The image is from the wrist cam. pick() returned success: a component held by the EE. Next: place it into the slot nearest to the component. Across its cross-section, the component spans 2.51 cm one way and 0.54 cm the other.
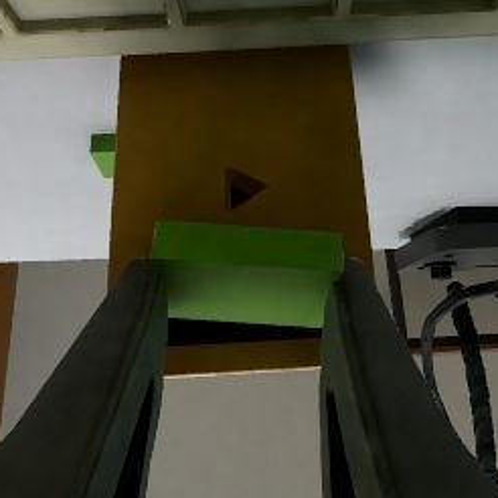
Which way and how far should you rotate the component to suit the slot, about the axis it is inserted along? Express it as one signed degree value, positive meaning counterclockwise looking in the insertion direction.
+6°
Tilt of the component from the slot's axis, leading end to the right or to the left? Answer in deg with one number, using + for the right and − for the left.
-4
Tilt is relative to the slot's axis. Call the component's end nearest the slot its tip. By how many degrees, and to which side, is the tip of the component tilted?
4° to the left
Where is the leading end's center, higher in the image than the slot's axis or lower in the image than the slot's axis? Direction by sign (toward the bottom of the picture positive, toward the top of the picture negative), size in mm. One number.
+0.1
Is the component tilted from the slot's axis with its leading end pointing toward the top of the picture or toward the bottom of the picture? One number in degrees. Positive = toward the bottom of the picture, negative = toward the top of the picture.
+12
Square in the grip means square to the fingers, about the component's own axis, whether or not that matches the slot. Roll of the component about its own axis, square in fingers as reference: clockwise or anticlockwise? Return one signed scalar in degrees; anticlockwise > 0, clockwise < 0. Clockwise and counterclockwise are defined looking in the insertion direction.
-2
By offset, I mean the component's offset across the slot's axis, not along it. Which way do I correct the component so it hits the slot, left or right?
left
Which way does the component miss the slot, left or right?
right
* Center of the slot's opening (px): (242, 307)
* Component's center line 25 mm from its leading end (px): (248, 245)
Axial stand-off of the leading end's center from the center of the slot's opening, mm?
Can't tell exactly from nearly end-on: about 0 to 6 mm. A look from the side would settle it.
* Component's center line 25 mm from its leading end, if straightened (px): (234, 286)
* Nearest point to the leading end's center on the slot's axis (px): (241, 304)
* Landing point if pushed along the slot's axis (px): (246, 308)
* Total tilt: 13 degrees
